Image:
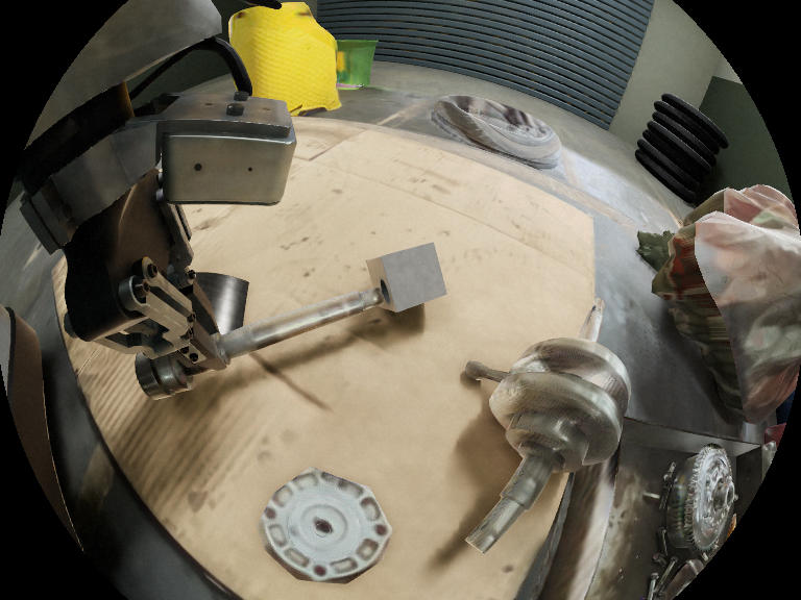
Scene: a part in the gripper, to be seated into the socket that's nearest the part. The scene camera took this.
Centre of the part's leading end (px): (381,295)
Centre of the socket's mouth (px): (385,291)
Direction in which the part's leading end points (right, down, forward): [0.89, -0.29, 0.35]
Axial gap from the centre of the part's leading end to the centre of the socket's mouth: 3.6 mm
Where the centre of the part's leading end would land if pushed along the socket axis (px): (385,293)
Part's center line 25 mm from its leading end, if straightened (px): (348,306)
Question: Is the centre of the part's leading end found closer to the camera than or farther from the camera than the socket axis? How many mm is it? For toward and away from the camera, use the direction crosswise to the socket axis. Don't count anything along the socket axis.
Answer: Hard to tell from this view: probably between 6.0 mm closer and 5.0 mm farther. A closer look or another angle would help.
